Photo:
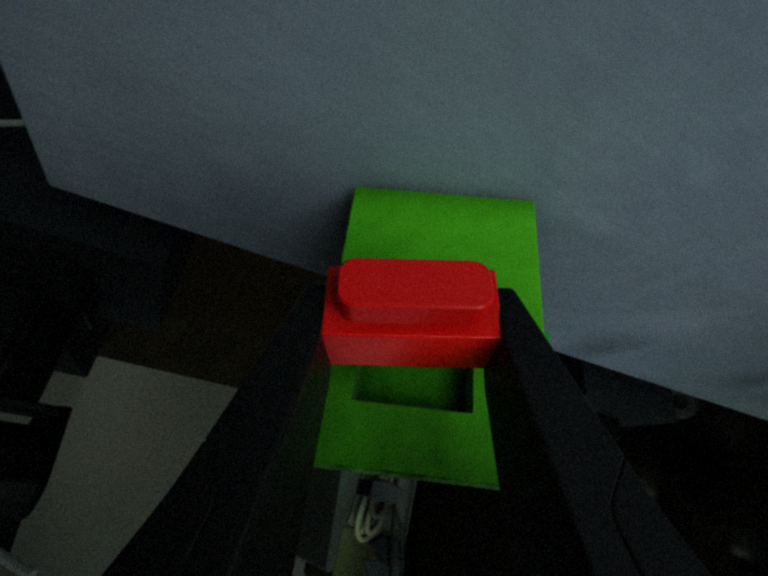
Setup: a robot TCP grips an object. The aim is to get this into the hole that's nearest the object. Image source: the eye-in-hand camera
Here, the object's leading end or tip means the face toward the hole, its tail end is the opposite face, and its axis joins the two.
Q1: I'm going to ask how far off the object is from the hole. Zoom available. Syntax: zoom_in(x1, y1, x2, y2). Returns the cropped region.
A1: zoom_in(300, 210, 530, 440)
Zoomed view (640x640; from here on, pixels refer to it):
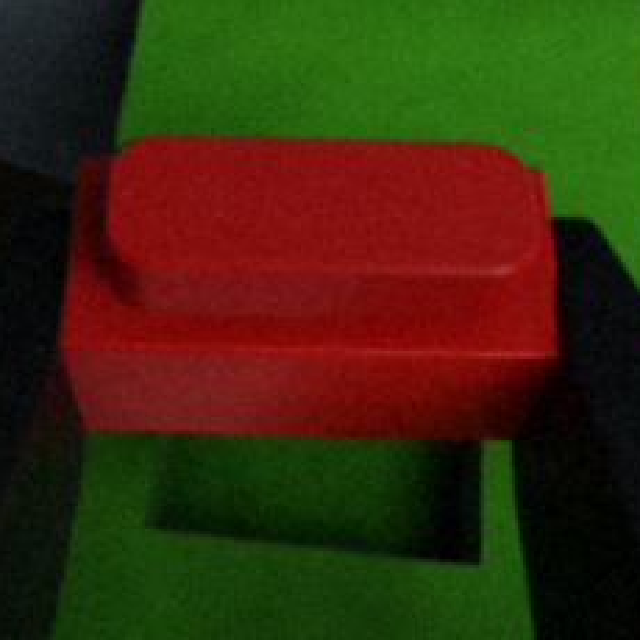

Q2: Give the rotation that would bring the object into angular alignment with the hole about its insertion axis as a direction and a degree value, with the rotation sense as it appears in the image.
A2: clockwise 5 deg

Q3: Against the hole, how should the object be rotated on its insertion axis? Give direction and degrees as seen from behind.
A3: Clockwise 5°

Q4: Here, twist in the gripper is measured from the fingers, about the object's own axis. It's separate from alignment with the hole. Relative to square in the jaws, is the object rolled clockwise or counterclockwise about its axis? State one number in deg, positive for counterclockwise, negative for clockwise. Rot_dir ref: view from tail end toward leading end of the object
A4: 1

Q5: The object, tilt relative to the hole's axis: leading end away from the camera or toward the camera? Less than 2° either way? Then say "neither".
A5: toward

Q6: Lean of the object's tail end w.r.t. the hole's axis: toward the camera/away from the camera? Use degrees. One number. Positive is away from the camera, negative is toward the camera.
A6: 3
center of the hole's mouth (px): [317, 467]
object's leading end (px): [296, 347]
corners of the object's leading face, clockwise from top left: [96, 259], [497, 269], [515, 443], [79, 431]
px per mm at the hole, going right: 9.6
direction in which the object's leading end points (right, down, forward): [0.00, 0.51, 0.86]
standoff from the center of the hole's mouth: 33.6 mm
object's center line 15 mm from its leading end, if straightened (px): [306, 266]
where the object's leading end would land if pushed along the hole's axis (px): [283, 461]
